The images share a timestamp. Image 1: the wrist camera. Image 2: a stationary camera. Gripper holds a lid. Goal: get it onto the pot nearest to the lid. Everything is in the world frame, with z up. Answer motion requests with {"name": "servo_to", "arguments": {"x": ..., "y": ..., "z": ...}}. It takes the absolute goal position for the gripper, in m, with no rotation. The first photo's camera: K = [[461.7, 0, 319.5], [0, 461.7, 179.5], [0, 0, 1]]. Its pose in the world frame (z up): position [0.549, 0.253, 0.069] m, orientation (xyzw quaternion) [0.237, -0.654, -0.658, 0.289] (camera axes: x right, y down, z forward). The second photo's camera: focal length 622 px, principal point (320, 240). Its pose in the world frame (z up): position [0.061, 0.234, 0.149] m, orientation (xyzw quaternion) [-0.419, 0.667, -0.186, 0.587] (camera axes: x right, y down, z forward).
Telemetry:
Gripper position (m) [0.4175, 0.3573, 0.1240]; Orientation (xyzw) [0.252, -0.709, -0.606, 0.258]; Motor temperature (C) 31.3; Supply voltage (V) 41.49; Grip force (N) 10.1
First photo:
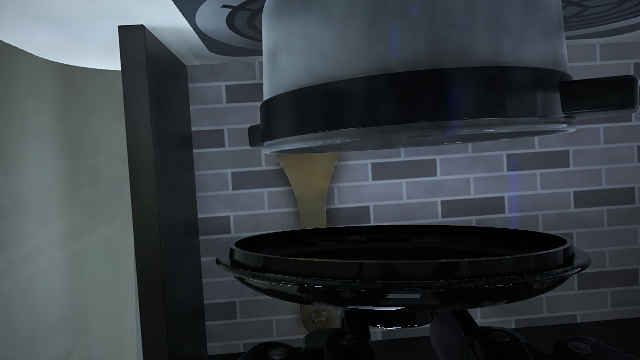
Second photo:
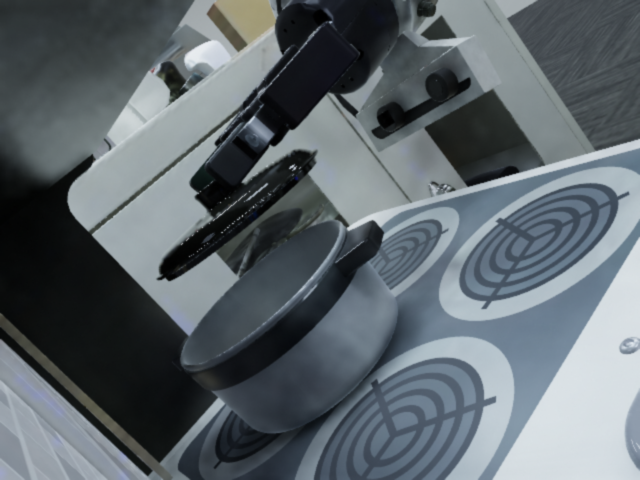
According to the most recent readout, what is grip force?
10.1 N
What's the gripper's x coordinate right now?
0.4175 m
